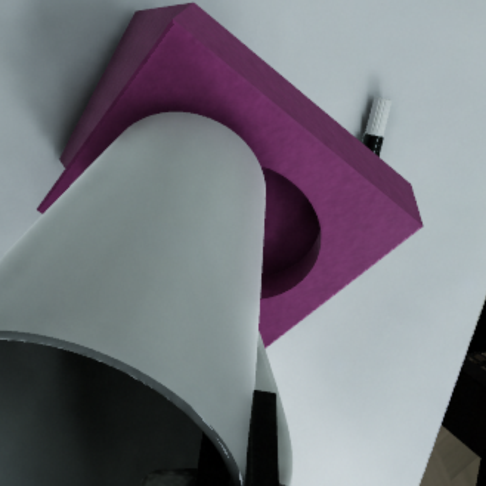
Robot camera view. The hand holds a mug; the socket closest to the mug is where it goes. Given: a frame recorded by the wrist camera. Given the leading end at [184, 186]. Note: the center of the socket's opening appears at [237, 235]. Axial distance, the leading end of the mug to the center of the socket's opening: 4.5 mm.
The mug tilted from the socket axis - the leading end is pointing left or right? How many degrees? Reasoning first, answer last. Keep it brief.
Leading end at [184, 186]
50 mm back along its center line: [152, 258]
If it were straight, that would be at [151, 253]
The difference has a component of 2.8 px right
At about 2.86 px/mm, that's 2.8 / 2.86 = 1.0 mm
Its back end leans asin(1.0 / 50) = 1° that way, so its leading end points left
So: left, 1°

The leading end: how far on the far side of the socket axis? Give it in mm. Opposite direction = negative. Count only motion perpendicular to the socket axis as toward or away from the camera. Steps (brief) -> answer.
Leading end at [184, 186], socket at [237, 235]
Gap along the axis ≈ 4.5 mm
Pushed straight in, it lands at [187, 182]
Its miss has a component of 32.0 px towards the camera
Scale that way ≈ 1.91 px/mm
Offset = 32.0 / 1.91 = 16.8 mm
So: -16.8

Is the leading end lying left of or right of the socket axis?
left

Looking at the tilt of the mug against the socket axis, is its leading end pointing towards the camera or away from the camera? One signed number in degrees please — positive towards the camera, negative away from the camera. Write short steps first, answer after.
Leading end at [184, 186]
50 mm back along its center line: [152, 258]
If it were straight, that would be at [151, 253]
The difference has a component of 4.4 px away from the camera
At about 2.26 px/mm, that's 4.4 / 2.26 = 1.9 mm
Its back end leans asin(1.9 / 50) = 2° that way, so its leading end points towards the camera
So: 2
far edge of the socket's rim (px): [213, 293]
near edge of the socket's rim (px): [265, 167]
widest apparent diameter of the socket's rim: 164 px
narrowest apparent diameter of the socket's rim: 135 px
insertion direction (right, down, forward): [0.20, -0.45, 0.87]
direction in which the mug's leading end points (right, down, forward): [0.20, -0.49, 0.85]
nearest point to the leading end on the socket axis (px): [236, 240]
